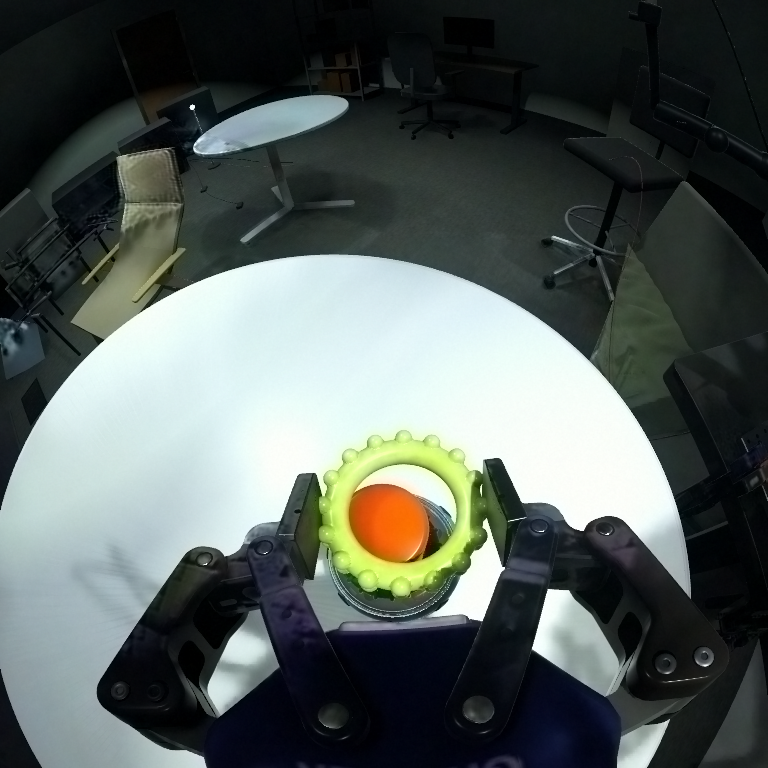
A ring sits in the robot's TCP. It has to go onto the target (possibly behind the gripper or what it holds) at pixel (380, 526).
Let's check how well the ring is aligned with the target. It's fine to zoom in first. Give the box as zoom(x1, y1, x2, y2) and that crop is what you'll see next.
zoom(260, 410, 530, 680)
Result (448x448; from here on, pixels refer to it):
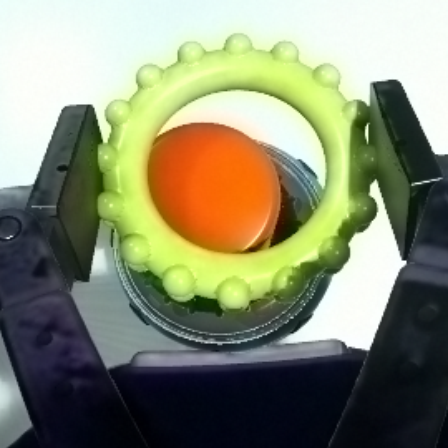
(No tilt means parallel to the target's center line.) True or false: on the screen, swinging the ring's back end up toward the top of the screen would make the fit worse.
True
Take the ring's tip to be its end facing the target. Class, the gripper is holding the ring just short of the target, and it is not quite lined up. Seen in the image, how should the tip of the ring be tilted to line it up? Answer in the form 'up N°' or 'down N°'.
up 5°
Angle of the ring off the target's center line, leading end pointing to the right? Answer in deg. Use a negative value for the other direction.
0
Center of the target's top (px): (200, 194)
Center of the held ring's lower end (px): (237, 177)
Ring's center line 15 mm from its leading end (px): (235, 158)
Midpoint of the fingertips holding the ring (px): (232, 111)
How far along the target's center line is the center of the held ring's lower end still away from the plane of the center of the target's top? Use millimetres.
Can't tell exactly from nearly end-on: about 0 to 15 mm. A side view would help.
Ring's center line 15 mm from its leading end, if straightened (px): (235, 163)
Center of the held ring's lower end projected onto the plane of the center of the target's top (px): (238, 182)
